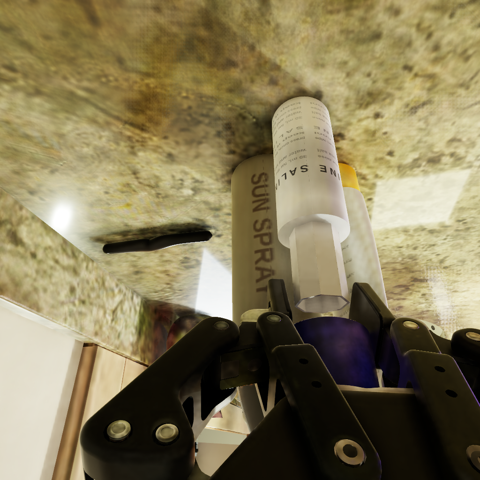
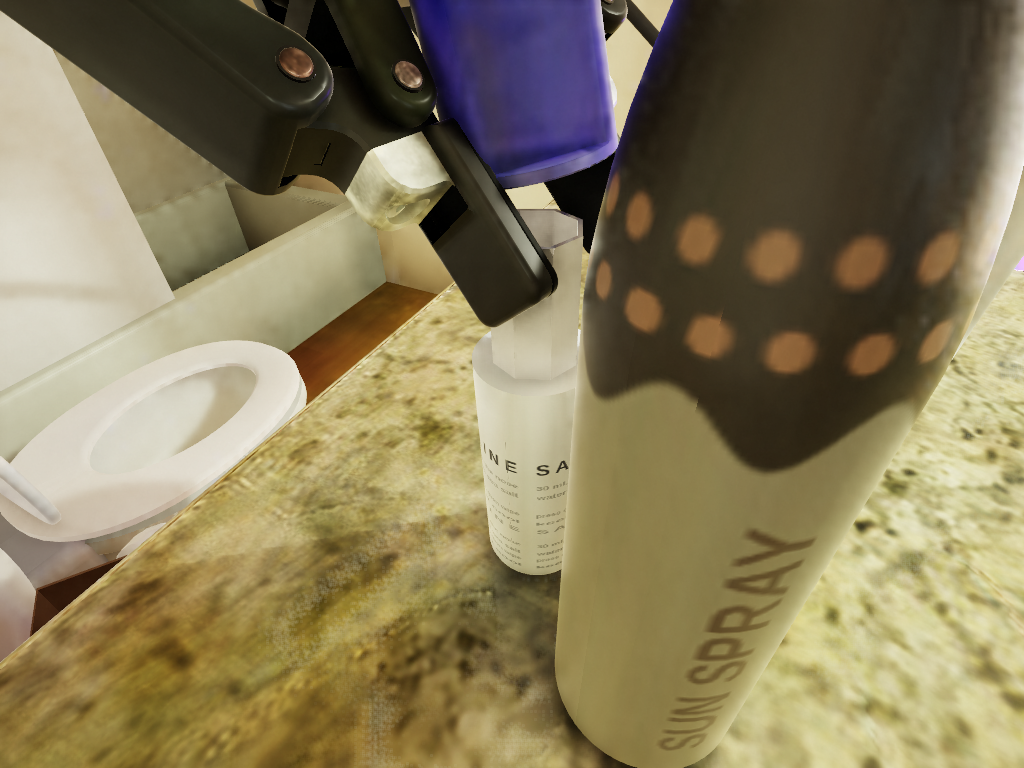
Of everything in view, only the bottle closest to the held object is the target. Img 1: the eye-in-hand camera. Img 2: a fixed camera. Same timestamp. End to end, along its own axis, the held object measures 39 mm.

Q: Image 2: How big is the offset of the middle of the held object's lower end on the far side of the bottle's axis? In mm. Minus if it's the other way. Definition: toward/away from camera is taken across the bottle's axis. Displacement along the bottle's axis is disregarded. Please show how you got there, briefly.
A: Image 2: leading end at (535, 163), bottle at (534, 227)
Image 1: leading end at (325, 337), bottle at (321, 304)
Let g be the gap along the axis, d the offset away from image 2's camera, and s the offset to the right in image 2
s ≈ 0.3 mm
In image 2 it looks 13.1 mm out along the axis: 0.92 g + 0.4 d = 13.1
In image 1 it looks -0.2 mm across the axis (right is positive): 0.9 d + 0.43 s = -0.2
Solving: g = 14.4 mm, d = -0.4 mm
Final answer: -0.4
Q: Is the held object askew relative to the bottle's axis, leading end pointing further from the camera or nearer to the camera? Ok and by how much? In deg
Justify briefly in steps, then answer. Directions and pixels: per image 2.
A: If it were straight, the held object would be seen about 73° from end-on
It's seen about 78° from end-on
Its rear end leans 78 - 73 = 5° further from the camera, so its leading end points nearer to the camera
Final answer: nearer, 5°
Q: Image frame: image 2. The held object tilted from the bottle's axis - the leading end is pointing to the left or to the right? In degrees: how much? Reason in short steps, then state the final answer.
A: Leading end at (535, 163)
20 mm back along its center line: (514, 56)
If it were straight, that would be at (534, 54)
The difference has a component of 20.1 px to the left
At about 5.25 px/mm, that's 20.1 / 5.25 = 3.8 mm
Its rear end leans asin(3.8 / 20) = 11° that way, so its leading end points to the right
Final answer: right, 11°
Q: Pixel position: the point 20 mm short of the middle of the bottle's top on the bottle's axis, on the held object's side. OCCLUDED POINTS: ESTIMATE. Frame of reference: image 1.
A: (327, 351)
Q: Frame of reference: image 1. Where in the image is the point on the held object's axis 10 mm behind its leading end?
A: (327, 360)
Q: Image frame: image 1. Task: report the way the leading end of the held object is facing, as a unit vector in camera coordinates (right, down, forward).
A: [0.06, -0.73, 0.68]
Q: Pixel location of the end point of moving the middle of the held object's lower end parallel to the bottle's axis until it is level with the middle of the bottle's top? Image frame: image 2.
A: (535, 228)
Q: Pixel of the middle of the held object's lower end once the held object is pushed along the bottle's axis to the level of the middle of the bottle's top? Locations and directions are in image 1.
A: (321, 304)
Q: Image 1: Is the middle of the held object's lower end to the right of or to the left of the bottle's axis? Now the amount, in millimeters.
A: left, 0.2 mm
